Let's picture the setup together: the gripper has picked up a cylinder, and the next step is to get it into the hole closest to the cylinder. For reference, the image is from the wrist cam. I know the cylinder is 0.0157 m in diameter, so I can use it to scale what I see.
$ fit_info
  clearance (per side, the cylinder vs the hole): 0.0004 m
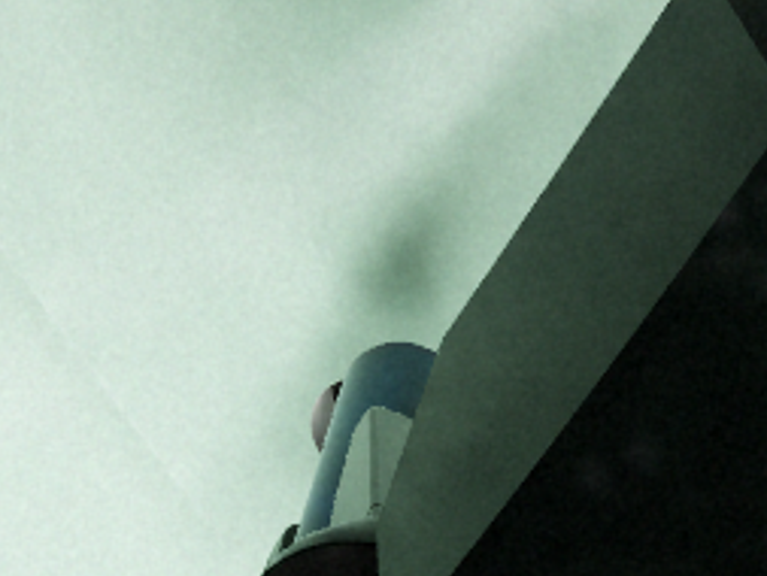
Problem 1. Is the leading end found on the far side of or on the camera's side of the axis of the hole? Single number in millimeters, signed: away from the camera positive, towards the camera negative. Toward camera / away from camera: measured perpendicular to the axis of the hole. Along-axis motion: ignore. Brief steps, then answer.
Leading end at (402, 393), hole at (369, 429)
Gap along the axis ≈ 13.8 mm
Pushed straight in, it lands at (419, 348)
Its miss has a component of 93.4 px towards the camera
Scale that way ≈ 6.29 px/mm
Offset = 93.4 / 6.29 = 14.8 mm
Answer: -14.8
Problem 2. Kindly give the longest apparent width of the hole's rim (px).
119 px
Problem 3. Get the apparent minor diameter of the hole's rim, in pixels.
101 px
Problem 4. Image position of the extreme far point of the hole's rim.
(350, 476)
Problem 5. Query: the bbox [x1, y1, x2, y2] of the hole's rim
[311, 376, 428, 481]
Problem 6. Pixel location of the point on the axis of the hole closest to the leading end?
(350, 477)
